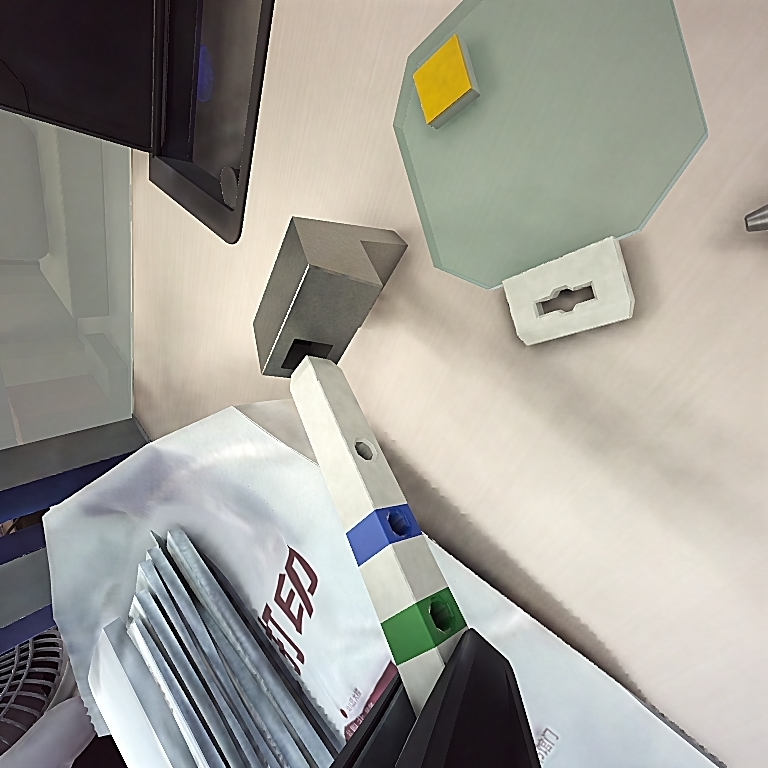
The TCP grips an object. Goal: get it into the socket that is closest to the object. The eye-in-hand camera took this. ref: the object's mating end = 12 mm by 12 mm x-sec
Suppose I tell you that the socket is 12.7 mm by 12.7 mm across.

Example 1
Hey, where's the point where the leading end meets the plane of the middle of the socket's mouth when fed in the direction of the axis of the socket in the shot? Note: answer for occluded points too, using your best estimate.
x=309, y=360

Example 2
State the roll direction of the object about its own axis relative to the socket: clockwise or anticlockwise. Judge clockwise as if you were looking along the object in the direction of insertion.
Clockwise

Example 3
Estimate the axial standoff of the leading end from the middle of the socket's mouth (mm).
3

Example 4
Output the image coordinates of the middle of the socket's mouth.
x=307, y=356

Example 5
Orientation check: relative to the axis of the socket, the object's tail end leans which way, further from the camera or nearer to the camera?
Further

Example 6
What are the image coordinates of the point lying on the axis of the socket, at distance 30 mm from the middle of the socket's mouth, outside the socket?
x=328, y=437

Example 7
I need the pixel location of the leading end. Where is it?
x=310, y=367

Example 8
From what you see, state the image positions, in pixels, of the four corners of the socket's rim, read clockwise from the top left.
x=294, y=338, x=333, y=345, x=318, y=372, x=280, y=368

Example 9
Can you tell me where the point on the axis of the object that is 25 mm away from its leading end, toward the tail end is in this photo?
x=340, y=433

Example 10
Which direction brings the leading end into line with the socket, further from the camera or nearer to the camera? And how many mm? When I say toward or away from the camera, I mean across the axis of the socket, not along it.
2 mm nearer

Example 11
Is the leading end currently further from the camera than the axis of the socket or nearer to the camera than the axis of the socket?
Further

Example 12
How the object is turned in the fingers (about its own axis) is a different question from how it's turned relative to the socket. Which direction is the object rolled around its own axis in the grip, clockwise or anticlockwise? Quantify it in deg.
8.9 deg clockwise

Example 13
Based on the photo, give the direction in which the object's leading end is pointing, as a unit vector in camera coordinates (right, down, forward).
[-0.42, -0.76, 0.50]

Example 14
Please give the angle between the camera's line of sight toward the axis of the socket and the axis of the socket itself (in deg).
46.7
